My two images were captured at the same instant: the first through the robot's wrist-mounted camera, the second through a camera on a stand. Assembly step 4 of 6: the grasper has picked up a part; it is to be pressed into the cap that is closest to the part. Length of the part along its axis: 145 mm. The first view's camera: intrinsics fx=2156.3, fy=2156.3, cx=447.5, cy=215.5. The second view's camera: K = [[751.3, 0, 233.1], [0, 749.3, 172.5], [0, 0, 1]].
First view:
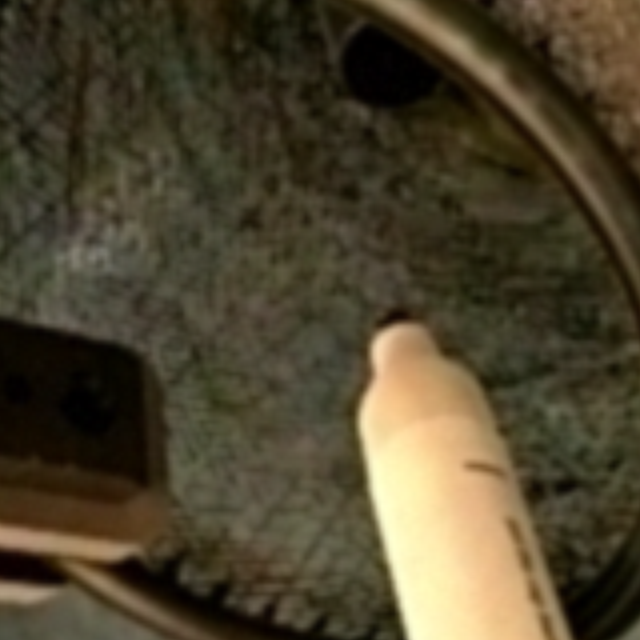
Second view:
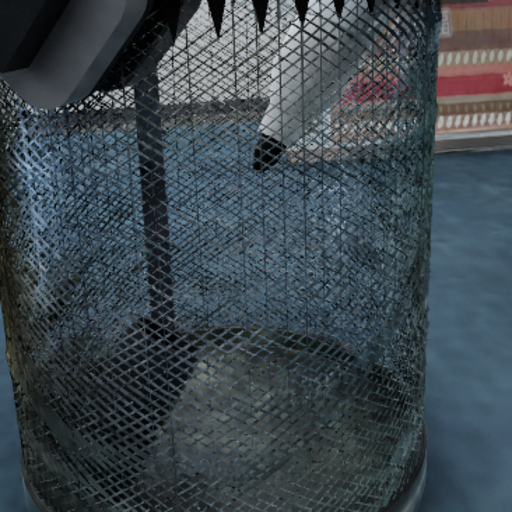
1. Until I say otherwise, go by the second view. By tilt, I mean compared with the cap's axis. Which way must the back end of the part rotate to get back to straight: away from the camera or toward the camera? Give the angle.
Toward the camera, 2°
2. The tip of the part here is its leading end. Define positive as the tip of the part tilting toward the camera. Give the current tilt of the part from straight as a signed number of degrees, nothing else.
2
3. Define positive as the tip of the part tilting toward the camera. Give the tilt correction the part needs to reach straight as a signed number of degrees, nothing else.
-2
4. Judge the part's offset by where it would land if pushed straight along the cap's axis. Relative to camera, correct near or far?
Far
